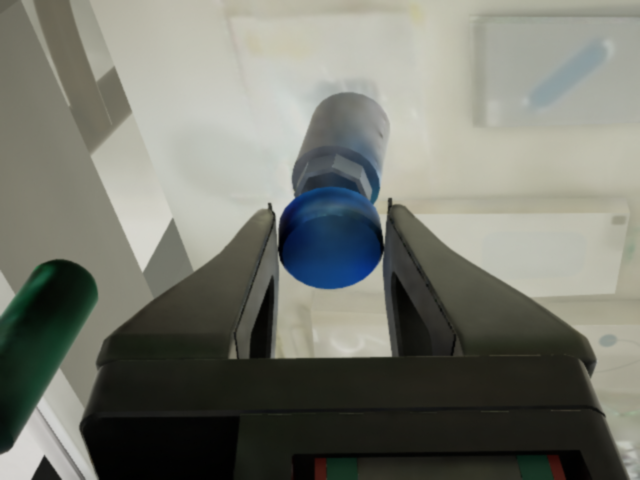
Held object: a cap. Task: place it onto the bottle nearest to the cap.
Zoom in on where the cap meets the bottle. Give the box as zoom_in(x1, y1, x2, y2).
zoom_in(260, 110, 440, 290)
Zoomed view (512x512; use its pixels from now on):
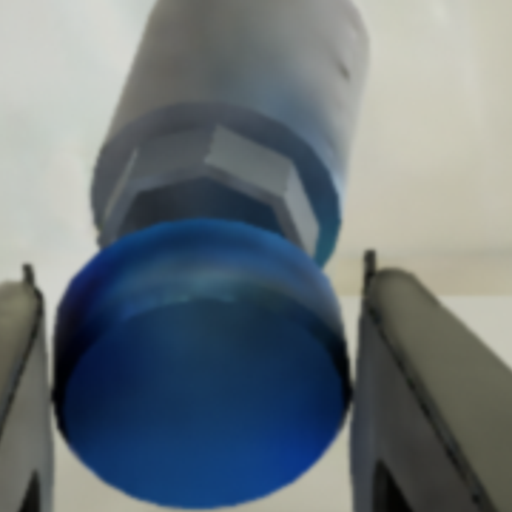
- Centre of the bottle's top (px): x=203, y=254
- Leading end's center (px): x=197, y=336
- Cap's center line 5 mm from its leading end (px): x=200, y=372
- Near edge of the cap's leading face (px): x=228, y=219
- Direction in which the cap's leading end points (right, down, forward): [-0.04, -0.64, 0.76]
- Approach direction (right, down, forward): [0.17, -0.63, 0.76]

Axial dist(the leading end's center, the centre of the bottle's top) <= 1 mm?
No
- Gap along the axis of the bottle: 14.6 mm
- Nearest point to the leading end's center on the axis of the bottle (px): x=177, y=349
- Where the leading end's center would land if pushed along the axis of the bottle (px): x=222, y=241

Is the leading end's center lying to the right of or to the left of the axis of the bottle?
Right

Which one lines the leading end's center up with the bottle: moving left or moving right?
Left

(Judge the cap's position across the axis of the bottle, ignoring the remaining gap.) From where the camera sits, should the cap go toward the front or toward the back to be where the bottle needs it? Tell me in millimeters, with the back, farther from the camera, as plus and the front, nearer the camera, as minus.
+2.0 mm

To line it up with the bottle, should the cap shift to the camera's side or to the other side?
the other side

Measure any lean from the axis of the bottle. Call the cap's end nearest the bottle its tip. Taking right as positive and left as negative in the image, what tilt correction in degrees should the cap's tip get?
12°
